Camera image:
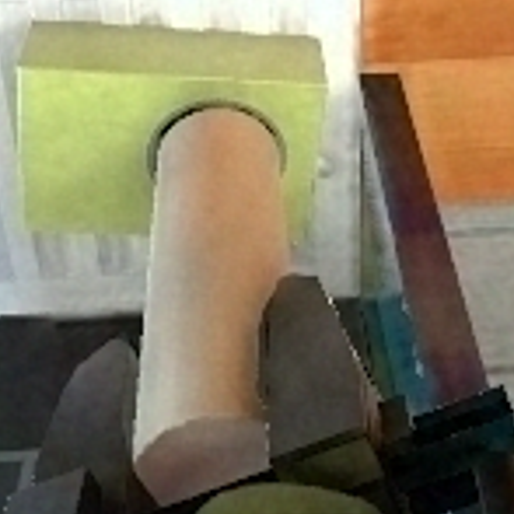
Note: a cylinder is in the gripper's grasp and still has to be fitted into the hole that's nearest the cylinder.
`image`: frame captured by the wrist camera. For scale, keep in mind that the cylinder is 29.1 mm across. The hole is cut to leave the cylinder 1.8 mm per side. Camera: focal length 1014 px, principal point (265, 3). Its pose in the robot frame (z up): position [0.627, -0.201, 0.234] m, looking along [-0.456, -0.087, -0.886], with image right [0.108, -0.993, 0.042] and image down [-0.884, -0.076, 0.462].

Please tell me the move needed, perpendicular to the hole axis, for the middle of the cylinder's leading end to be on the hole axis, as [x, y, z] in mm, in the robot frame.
[-6.6, -0.2, 0.0]

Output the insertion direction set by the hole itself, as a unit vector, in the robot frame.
[0.00, 0.00, -1.00]

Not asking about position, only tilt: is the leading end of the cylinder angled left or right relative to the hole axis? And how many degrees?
0°

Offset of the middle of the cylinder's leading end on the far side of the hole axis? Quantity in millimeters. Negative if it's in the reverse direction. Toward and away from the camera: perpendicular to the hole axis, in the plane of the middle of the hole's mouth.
-6.6

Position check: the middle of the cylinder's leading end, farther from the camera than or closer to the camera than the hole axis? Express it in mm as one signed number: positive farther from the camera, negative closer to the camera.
-6.6

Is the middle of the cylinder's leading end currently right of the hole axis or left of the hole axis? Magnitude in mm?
Right, 0.4 mm

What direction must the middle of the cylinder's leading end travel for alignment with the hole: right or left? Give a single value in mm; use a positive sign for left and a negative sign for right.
0.4

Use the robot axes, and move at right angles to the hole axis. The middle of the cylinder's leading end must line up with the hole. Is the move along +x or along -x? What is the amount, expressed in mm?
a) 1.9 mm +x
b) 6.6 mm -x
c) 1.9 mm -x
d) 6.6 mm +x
b

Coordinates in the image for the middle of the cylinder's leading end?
(218, 159)

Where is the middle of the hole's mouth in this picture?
(216, 158)

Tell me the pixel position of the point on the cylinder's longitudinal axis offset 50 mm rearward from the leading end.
(219, 308)

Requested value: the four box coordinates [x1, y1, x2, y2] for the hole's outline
[152, 104, 281, 209]

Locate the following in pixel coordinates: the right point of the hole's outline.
(281, 158)

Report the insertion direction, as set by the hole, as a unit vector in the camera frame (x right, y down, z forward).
[-0.04, -0.46, 0.89]

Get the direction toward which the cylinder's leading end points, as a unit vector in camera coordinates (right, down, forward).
[-0.05, -0.45, 0.89]

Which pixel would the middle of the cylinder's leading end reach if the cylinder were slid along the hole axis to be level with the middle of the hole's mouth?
(218, 137)
